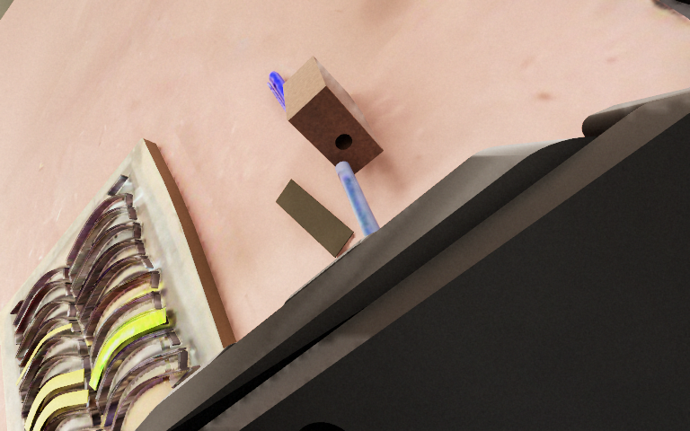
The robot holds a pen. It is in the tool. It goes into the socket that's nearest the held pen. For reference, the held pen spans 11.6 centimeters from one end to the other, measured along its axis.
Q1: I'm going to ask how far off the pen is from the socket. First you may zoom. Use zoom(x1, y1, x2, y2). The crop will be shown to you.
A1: zoom(270, 90, 390, 210)
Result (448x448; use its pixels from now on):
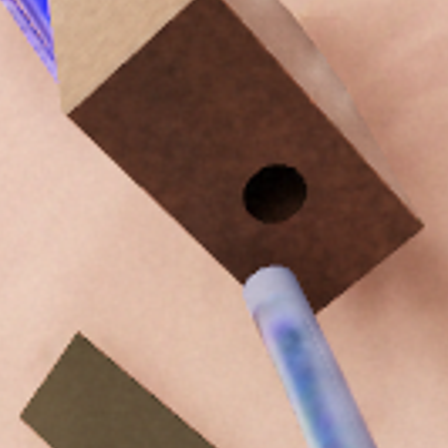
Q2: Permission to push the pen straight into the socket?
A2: Not yet. Tilt the pen's tail end 4° left and 11° to the near side, pivoting on its leading end. Move the pen 5 mm right and 10 mm to the near side. Then slide it straight in.
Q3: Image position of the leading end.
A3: (269, 289)
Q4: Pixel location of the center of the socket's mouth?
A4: (275, 194)
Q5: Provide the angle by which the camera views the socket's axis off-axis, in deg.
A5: 27°
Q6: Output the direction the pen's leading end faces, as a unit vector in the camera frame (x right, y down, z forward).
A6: [-0.29, -0.69, 0.66]
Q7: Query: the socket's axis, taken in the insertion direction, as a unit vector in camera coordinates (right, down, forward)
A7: [-0.17, -0.59, 0.79]
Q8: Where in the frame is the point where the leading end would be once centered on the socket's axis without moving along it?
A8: (282, 212)
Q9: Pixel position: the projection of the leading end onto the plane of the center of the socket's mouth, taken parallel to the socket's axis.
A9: (263, 270)
